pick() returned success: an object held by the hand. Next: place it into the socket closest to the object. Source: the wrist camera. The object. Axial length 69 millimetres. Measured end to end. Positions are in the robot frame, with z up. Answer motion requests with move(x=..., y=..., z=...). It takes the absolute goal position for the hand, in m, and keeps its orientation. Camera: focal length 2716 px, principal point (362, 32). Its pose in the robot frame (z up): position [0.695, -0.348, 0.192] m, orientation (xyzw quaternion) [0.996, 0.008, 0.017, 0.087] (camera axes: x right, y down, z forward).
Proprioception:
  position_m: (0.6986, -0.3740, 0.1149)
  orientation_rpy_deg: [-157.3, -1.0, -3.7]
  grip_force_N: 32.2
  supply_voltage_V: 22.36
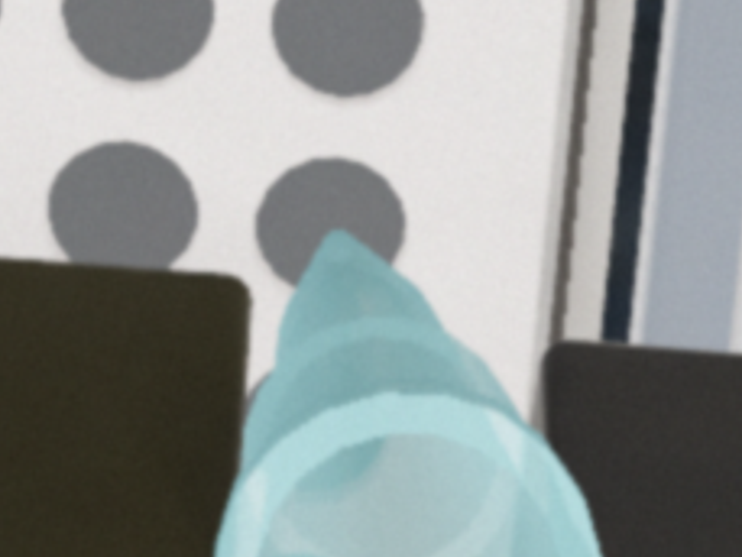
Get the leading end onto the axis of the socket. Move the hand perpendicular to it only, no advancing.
move(x=0.6983, y=-0.3741, z=0.1149)
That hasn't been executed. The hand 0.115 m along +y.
move(x=0.6986, y=-0.2590, z=0.1149)
